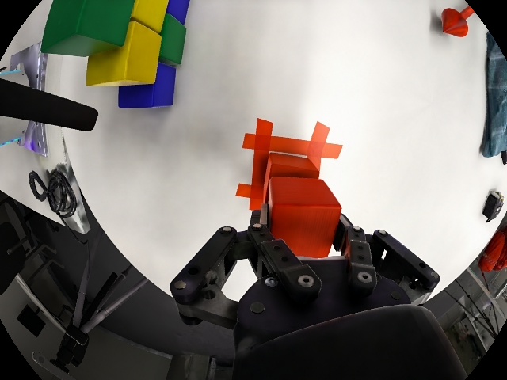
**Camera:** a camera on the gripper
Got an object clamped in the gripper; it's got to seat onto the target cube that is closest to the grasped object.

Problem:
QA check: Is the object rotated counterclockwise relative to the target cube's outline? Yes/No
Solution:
Yes
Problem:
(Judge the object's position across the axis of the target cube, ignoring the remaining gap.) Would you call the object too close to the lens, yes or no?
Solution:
No
